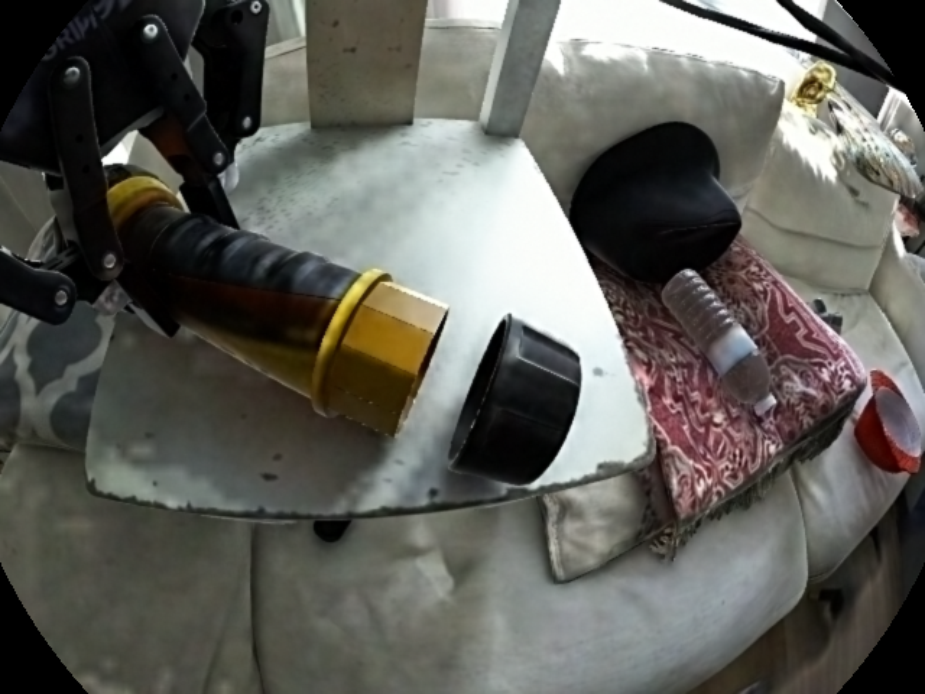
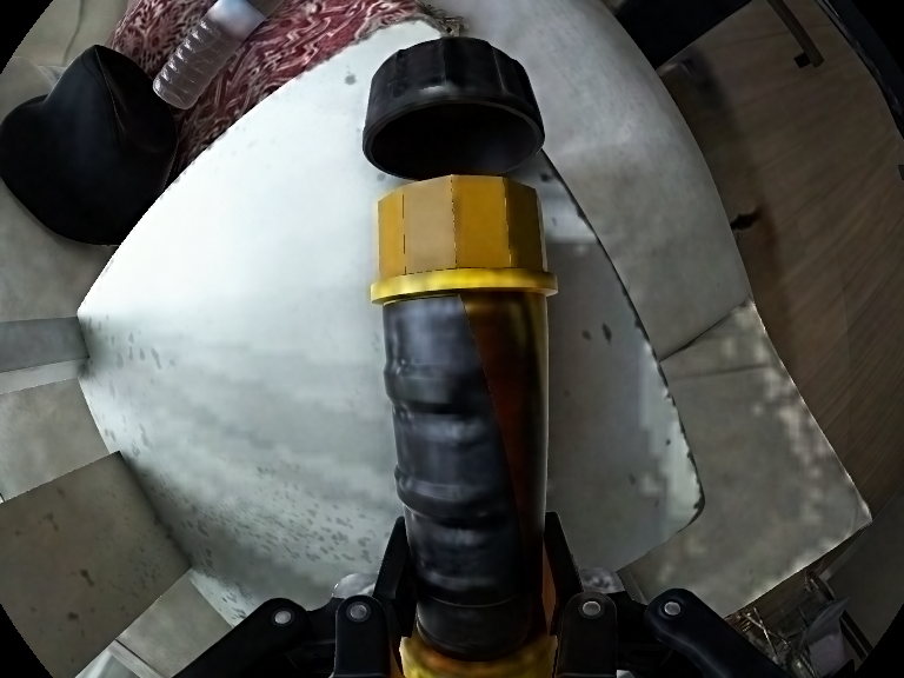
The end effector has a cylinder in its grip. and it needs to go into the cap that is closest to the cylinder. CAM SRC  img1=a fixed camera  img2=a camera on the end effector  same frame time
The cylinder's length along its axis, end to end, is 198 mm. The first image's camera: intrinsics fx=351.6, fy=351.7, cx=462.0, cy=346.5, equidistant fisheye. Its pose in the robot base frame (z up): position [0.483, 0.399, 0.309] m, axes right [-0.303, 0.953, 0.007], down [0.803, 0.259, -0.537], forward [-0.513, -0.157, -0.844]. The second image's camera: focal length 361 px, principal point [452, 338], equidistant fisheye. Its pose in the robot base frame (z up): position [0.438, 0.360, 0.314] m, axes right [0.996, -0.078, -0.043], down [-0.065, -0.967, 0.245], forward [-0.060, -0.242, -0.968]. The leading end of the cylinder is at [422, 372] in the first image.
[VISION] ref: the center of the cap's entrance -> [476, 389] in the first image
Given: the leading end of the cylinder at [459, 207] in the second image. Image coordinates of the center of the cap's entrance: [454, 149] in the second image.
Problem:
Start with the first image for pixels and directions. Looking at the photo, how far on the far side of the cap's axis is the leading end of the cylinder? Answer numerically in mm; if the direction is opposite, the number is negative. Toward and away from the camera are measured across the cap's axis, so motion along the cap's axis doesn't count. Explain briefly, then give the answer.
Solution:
The first image: leading end at [422, 372], cap at [476, 389]
The second image: leading end at [459, 207], cap at [454, 149]
Let g be the gap along the axis, d the offset away from the first image's camera, and s the offset downward in the first image
s ≈ 1.1 mm
In the first image it looks 17.8 mm out along the axis: 0.99 g + 0.1 d = 17.8
In the second image it looks 0.1 mm across the axis (right is positive): -0.41 d + 0.91 s = 0.1
Solving: g = 17.8 mm, d = 2.2 mm
=> 2.2

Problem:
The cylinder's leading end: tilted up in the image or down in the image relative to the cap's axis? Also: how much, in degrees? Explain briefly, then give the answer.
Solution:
Leading end at [422, 372]
50 mm back along its center line: [289, 315]
If it were straight, that would be at [289, 317]
The difference has a component of 2.0 px up in the image
At about 2.92 px/mm, that's 2.0 / 2.92 = 0.7 mm
Its tail end leans asin(0.7 / 50) = 1° that way, so its leading end points down in the image
=> Down, 1°

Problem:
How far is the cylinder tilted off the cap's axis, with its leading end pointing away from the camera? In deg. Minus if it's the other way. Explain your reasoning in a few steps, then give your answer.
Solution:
If it were straight, the cylinder would be seen about 93° from end-on
It's seen about 93° from end-on
Its tail end leans 93 - 93 = 0°
=> 0
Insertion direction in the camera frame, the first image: [0.93, 0.36, 0.02]
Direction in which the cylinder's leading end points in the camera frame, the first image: [0.93, 0.38, 0.02]
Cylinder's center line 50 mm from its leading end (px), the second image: [469, 386]
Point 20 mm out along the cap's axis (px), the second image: [459, 212]
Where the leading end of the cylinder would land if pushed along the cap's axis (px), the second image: [454, 152]
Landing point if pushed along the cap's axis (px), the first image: [474, 392]
